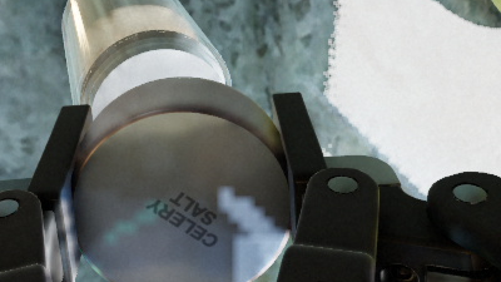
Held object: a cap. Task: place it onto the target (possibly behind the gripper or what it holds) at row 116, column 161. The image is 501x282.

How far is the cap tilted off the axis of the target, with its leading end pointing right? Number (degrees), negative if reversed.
+12
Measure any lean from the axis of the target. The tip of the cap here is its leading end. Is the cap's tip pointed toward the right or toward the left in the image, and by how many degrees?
Toward the right, 12°
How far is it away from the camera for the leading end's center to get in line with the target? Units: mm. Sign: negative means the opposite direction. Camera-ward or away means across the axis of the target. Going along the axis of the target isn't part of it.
+2.2
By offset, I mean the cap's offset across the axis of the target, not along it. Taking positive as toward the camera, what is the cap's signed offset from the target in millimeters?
+2.2 mm
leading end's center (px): (182, 172)
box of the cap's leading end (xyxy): [76, 75, 287, 261]
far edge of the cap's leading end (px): (215, 258)
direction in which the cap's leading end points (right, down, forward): [-0.01, -0.28, 0.96]
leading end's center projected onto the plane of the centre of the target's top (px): (156, 110)
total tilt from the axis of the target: 13 degrees
